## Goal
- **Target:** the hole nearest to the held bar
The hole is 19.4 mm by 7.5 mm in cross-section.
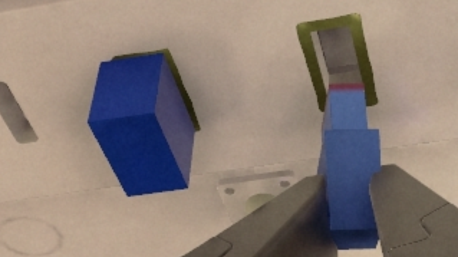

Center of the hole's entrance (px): [338, 67]
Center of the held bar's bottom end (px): [341, 107]
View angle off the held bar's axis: 62°
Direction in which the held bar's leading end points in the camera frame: [-0.07, -0.86, 0.51]
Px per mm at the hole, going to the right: 5.3
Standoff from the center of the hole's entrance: 5.0 mm
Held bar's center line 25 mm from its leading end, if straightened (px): [345, 213]
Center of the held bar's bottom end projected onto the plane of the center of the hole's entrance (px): [340, 89]
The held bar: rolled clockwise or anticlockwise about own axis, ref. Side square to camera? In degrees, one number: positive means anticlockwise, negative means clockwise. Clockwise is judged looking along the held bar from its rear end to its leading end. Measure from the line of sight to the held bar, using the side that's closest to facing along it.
-8
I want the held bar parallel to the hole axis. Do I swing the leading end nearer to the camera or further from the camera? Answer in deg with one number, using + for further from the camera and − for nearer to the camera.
+16
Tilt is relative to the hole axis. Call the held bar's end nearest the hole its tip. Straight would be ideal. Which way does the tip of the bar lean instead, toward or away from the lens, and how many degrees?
Toward the lens, 16°
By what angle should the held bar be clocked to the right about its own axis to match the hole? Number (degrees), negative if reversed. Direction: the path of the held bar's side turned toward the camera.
-15
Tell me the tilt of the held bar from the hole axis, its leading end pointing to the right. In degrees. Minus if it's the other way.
-3
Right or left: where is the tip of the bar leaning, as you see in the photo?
left
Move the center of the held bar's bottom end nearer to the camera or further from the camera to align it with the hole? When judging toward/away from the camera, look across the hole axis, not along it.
Nearer
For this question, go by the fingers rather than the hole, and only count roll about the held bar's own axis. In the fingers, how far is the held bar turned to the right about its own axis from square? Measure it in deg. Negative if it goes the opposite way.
+16
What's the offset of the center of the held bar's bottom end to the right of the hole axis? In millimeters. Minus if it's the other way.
+0.1
